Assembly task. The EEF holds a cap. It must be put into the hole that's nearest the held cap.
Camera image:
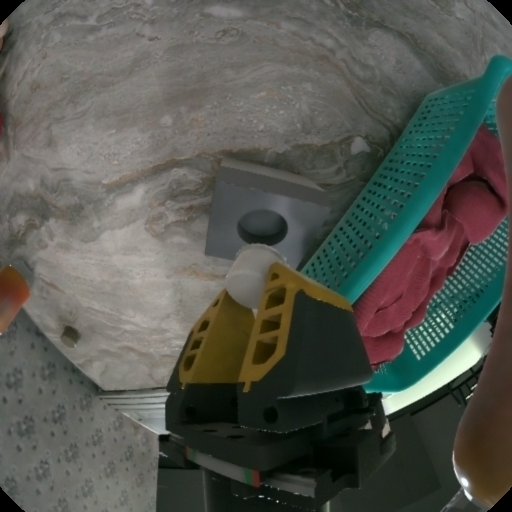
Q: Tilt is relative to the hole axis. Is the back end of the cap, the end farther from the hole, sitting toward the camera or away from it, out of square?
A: Toward the camera
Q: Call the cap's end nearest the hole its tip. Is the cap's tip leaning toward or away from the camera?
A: It's leaning away from the camera.
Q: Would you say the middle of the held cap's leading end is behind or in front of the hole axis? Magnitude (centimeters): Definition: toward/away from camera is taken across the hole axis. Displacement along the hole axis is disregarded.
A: In front, 0.7 cm
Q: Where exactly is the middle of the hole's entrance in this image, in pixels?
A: (262, 229)
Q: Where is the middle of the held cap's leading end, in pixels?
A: (262, 266)
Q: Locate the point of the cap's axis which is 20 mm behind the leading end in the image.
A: (251, 291)
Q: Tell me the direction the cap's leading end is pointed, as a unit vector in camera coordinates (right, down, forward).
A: [0.30, -0.62, 0.73]
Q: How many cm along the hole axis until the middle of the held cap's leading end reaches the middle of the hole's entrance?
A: 3.9 cm
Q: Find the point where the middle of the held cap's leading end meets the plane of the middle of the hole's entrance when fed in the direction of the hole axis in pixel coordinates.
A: (263, 222)
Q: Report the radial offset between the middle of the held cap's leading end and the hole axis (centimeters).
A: 0.7 cm
